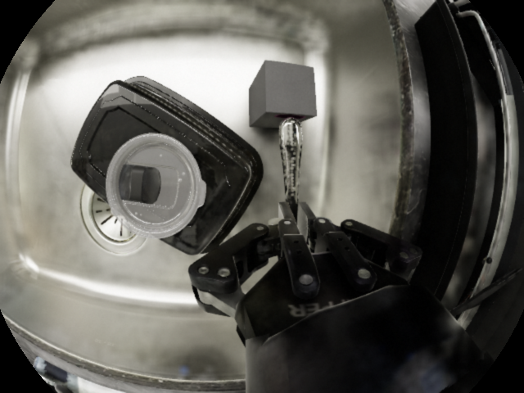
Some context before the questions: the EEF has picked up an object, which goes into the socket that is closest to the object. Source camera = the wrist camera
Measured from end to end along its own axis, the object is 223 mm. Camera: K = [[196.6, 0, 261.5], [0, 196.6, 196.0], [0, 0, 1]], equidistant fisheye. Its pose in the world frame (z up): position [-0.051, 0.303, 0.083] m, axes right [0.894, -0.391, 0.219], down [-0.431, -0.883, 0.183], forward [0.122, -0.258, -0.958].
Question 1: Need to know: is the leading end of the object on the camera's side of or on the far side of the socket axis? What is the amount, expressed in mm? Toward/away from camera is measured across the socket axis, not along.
Hard to tell from this view: somewhere between 17.0 mm to the camera's side and 1.0 mm to the far side. A closer look or another angle would help.
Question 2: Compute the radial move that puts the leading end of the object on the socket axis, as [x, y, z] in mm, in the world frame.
[1.4, -0.6, -3.9]
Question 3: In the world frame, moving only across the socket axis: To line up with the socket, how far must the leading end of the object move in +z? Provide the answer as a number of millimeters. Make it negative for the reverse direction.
-3.9
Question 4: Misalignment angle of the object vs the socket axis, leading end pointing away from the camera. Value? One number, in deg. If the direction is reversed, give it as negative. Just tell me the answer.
-0.3
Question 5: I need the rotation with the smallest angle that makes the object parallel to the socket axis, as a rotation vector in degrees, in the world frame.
[0, 0, -1]
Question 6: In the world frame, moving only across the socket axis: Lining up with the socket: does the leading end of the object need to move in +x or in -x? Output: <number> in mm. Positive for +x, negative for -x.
1.4
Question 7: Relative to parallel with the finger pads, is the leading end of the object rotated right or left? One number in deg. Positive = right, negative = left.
-1.3
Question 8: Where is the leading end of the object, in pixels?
(290,117)
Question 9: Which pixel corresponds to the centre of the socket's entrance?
(290,116)
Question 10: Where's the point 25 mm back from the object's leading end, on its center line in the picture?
(291,146)
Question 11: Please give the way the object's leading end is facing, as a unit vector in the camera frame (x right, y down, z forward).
[-0.03, -0.98, -0.20]
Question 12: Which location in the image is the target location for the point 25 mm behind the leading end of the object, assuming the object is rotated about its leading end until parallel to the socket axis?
(290,146)
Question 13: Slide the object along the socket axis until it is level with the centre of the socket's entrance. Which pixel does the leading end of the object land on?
(290,115)
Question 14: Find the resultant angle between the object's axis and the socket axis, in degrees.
0.8
